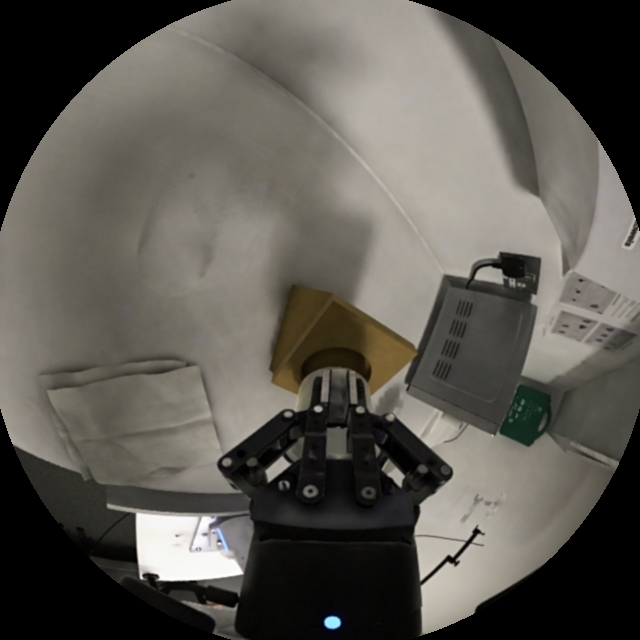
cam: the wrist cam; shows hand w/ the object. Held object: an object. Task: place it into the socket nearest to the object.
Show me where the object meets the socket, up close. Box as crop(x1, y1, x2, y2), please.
crop(230, 320, 420, 510)
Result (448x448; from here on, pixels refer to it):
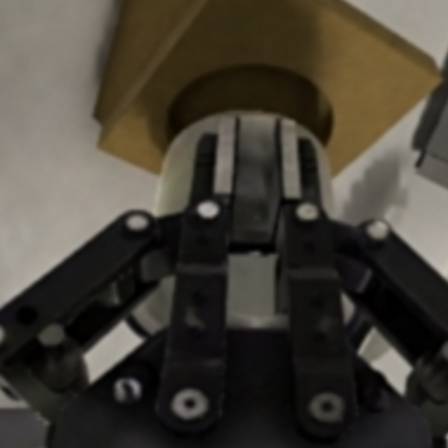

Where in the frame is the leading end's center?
(246, 170)

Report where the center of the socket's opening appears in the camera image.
(249, 130)

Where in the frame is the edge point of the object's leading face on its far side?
(248, 221)

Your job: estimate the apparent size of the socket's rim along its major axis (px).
169

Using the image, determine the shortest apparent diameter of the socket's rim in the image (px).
119

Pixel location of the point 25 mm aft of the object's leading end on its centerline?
(245, 209)

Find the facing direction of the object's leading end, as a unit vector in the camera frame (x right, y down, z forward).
[0.07, -0.44, 0.89]

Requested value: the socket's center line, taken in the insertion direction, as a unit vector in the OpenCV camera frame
[0.02, -0.52, 0.86]

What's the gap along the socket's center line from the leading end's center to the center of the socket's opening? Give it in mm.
9.8 mm

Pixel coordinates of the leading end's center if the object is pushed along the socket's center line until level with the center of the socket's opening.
(246, 156)

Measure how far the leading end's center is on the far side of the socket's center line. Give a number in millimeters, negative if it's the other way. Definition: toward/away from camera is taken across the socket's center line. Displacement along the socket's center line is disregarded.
18.2

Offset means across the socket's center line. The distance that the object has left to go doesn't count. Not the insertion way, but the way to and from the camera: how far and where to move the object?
18.2 mm closer to the camera

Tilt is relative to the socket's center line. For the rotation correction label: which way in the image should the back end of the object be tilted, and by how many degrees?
Right, 2°

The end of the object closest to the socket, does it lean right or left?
It leans right.

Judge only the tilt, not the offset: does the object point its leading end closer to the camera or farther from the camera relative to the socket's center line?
Farther

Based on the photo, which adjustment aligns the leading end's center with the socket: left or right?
Right
